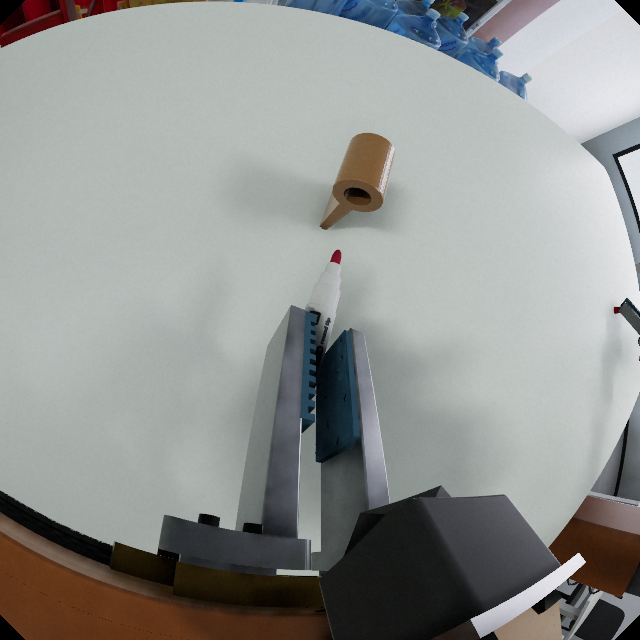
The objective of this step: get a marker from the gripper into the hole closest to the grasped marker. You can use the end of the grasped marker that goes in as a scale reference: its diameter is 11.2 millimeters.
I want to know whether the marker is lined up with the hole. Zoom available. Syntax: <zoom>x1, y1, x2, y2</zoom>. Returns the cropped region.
<zoom>260, 170, 450, 360</zoom>
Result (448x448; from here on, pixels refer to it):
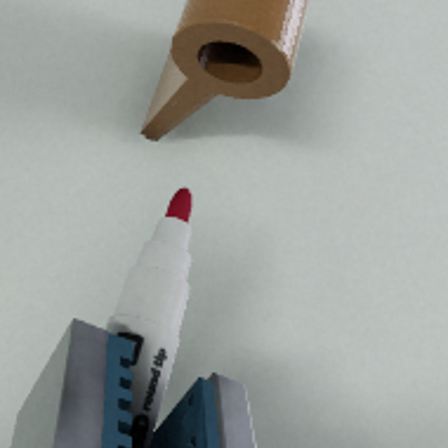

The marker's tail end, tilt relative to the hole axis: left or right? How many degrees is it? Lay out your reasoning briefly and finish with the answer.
Leading end at (185, 188)
30 mm back along its center line: (138, 347)
If it were straight, that would be at (136, 347)
The difference has a component of 2.2 px right
At about 6.12 px/mm, that's 2.2 / 6.12 = 0.4 mm
Its tail end leans asin(0.4 / 30) = 1° that way, so its leading end points left
Final answer: right, 1 degree

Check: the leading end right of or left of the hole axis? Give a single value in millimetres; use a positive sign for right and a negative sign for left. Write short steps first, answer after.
Leading end at (185, 188), hole at (229, 63)
Gap along the axis ≈ 28.0 mm
Pushed straight in, it lands at (224, 66)
Its miss has a component of 4.1 px left
Scale that way ≈ 5.23 px/mm
Offset = 4.1 / 5.23 = 0.8 mm
Final answer: -0.8

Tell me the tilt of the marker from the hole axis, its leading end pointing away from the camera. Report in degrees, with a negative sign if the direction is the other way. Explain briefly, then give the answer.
If it were straight, the marker would be seen about 64° from end-on
It's seen about 63° from end-on
Its tail end leans 64 - 63 = 1° closer to the camera, so its leading end points farther from the camera
Final answer: +1

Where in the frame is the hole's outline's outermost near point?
(235, 43)

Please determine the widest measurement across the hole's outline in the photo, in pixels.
68 px

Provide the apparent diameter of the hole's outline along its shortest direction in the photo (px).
39 px

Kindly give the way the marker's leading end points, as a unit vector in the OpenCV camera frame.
[0.28, -0.93, 0.23]

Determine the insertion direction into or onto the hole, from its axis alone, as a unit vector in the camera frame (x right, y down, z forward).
[0.29, -0.93, 0.20]
